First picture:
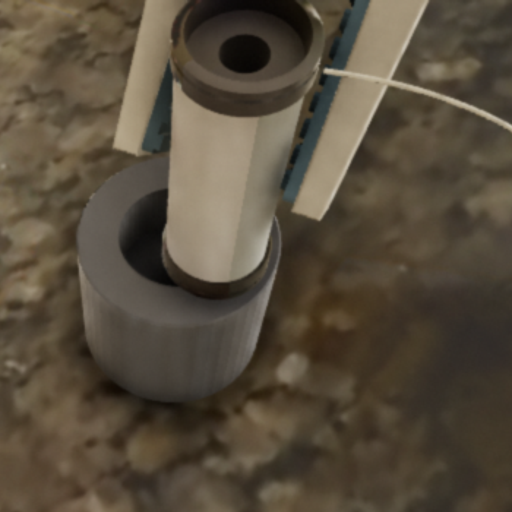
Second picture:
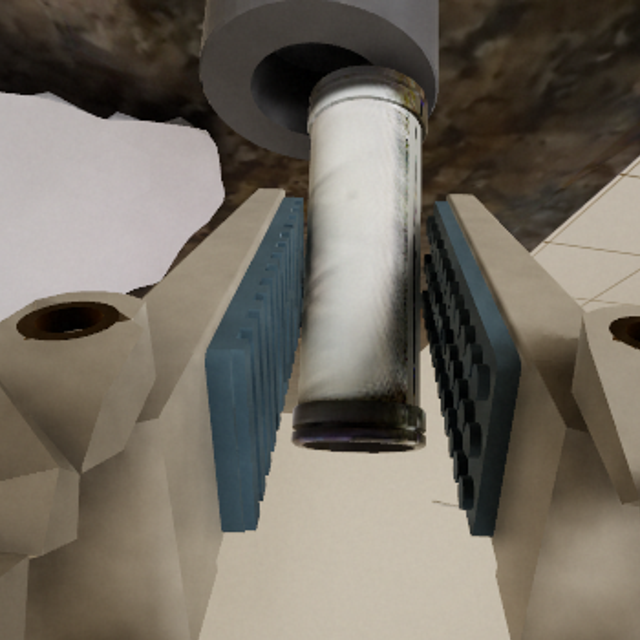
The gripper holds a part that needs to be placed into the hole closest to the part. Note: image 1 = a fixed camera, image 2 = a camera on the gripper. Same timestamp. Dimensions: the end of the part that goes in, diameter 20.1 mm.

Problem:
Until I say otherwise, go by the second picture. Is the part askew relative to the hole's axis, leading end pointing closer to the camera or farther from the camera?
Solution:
closer
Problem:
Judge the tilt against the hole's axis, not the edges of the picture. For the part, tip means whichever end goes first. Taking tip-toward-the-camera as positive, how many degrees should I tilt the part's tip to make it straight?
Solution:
-2 degrees
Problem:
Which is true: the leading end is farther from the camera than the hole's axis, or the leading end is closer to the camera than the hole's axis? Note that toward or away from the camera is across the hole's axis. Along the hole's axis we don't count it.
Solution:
farther
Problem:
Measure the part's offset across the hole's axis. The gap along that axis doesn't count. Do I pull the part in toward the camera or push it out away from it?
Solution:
Pull it in toward the camera, 1 mm.
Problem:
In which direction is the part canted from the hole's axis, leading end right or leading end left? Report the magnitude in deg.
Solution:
left, 1 degree
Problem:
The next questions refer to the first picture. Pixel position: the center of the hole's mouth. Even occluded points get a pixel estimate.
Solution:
(177, 235)
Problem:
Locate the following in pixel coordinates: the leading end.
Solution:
(214, 255)
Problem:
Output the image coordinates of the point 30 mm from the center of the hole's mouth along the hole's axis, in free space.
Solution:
(186, 135)
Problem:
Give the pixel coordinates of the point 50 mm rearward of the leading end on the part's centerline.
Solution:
(242, 76)
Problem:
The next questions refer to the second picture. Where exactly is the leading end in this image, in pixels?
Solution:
(368, 104)
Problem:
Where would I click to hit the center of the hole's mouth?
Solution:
(319, 94)
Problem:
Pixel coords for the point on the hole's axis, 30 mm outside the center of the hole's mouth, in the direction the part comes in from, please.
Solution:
(310, 258)
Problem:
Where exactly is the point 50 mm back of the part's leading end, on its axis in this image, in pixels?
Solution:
(361, 390)
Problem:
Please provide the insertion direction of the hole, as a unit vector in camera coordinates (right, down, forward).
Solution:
[0.03, -0.96, 0.27]
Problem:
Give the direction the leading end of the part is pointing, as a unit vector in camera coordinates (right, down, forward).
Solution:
[0.02, -0.97, 0.23]
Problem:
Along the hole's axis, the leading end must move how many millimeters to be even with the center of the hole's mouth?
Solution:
0 mm
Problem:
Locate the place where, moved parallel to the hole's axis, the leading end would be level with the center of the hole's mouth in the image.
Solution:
(368, 102)
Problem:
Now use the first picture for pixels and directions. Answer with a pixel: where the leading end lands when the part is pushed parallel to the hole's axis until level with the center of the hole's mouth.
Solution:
(214, 256)
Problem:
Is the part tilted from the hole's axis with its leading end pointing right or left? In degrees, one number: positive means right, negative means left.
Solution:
0
